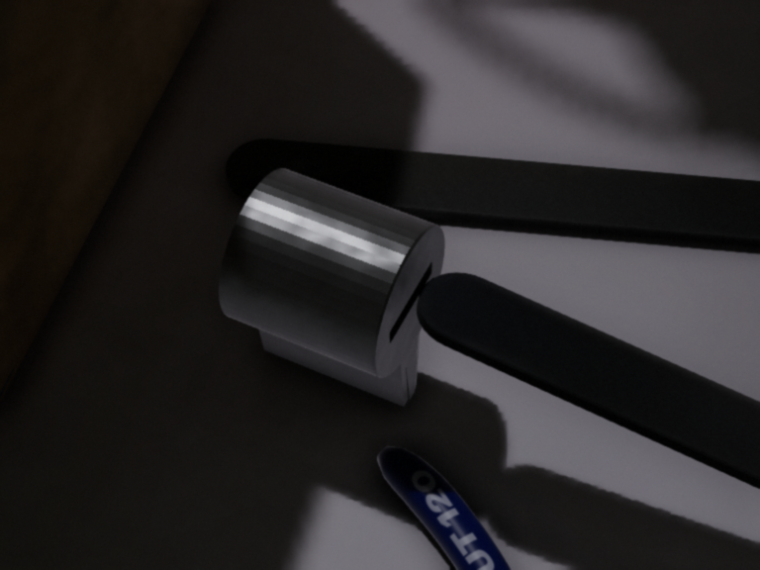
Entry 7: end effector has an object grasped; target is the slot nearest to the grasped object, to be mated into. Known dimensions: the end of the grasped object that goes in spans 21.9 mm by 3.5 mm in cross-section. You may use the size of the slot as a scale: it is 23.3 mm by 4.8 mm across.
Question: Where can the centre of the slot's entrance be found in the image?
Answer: [411, 302]
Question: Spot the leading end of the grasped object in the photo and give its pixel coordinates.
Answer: [421, 292]
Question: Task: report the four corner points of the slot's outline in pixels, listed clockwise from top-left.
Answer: [431, 260], [431, 272], [389, 344], [389, 332]
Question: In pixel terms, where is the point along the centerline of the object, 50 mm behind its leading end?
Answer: [619, 381]
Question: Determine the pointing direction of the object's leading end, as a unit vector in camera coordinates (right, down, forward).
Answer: [-0.90, -0.41, 0.17]
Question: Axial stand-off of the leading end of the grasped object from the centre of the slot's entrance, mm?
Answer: 3.6 mm
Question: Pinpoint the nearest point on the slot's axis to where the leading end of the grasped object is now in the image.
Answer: [424, 307]
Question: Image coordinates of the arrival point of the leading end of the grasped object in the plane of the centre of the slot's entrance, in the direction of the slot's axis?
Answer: [407, 286]
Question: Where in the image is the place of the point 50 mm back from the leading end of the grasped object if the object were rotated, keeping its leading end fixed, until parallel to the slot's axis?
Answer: [622, 369]
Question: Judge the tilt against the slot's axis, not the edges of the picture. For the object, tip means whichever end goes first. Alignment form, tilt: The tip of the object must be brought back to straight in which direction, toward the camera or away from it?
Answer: The tip must be brought back 6.6° away from the camera.
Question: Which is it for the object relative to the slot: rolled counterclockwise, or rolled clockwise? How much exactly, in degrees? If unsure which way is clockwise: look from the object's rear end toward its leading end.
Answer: clockwise, 10.2°
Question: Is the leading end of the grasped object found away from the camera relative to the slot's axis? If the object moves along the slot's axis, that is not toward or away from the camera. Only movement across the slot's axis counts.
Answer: no
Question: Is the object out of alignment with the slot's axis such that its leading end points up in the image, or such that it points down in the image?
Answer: up
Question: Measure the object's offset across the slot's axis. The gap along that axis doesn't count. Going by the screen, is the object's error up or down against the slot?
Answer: The error is up on the screen.
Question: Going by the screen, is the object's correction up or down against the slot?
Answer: The correction is down on the screen.
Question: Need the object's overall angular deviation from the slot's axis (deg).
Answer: 7.4°
